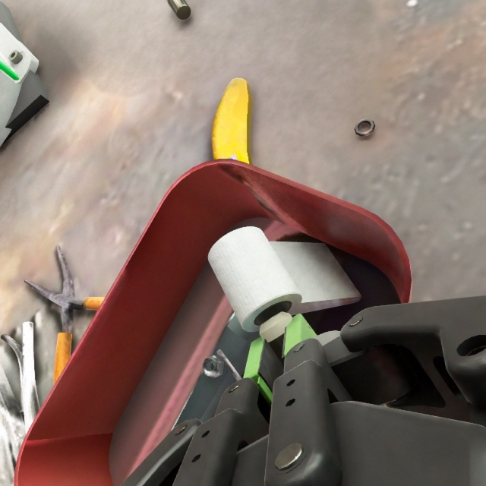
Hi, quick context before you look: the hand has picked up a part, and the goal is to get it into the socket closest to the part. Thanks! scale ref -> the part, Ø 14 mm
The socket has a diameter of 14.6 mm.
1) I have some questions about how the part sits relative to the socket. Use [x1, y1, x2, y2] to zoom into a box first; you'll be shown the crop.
[210, 280, 310, 380]
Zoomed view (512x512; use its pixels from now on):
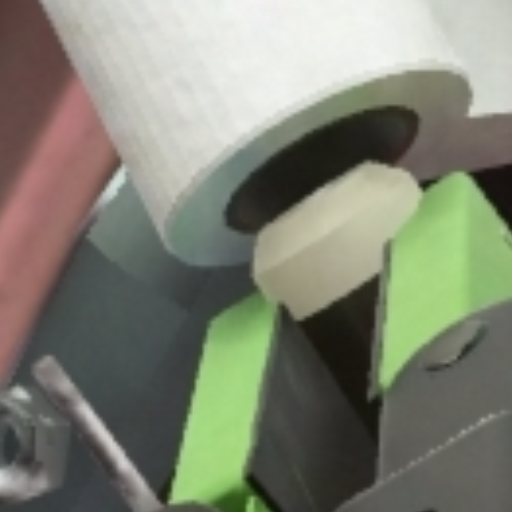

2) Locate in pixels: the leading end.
[313, 197]

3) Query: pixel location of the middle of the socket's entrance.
[323, 171]

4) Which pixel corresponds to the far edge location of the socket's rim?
[338, 199]

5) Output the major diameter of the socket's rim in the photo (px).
190

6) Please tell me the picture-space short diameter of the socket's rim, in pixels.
67

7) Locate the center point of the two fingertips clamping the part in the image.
[425, 357]

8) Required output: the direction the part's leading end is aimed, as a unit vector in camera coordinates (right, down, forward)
[-0.54, -0.83, 0.13]

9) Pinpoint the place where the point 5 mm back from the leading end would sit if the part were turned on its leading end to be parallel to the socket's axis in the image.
[344, 253]

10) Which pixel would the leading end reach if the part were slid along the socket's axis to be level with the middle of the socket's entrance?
[299, 171]

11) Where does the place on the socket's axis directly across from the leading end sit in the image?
[337, 196]

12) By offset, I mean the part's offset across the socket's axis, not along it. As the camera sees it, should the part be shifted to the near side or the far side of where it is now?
the far side

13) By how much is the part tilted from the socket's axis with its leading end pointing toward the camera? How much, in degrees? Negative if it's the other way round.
23

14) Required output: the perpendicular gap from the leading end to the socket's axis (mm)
2.9
